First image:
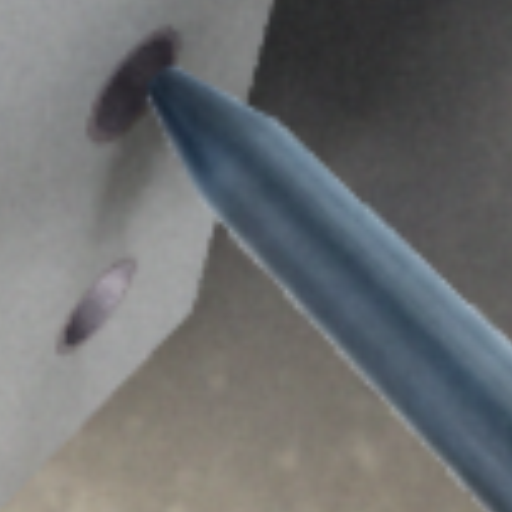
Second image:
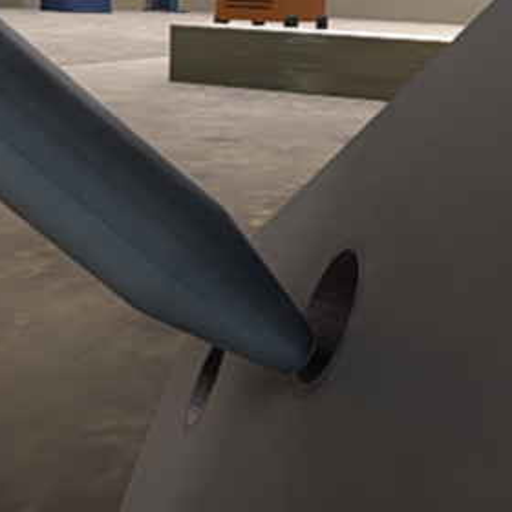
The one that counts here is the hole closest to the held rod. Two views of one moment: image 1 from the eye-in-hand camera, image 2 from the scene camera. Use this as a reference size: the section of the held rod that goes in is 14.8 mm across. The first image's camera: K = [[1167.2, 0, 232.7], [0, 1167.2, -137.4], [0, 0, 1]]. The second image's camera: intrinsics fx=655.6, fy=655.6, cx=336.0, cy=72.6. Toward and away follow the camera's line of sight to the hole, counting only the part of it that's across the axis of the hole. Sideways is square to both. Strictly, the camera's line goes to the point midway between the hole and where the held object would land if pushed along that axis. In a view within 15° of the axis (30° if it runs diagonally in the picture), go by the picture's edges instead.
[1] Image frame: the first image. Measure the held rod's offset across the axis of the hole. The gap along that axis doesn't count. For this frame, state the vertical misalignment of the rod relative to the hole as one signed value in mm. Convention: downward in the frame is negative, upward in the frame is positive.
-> +2.8 mm

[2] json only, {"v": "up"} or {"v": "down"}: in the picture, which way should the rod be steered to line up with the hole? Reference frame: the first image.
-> {"v": "down"}

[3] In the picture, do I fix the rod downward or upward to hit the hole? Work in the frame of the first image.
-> Fix it downward in the picture.

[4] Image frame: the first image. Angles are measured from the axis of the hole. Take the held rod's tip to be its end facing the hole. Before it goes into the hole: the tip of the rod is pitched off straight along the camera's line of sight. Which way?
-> Away from the lens

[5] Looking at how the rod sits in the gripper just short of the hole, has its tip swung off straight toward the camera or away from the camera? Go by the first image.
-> Its tip has swung 15° away from the camera.

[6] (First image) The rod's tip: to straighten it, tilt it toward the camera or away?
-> Toward, by 15°.

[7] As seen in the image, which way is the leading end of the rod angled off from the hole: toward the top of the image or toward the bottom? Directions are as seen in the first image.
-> top

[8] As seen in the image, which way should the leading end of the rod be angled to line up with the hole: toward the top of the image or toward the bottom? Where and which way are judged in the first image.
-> bottom

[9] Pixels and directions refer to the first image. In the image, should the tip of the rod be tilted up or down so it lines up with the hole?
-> down

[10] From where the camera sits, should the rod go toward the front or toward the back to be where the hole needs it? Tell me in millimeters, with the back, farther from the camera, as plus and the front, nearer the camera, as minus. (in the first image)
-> -4.7 mm

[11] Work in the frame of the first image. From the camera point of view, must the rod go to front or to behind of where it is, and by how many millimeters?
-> To front, 4.7 mm
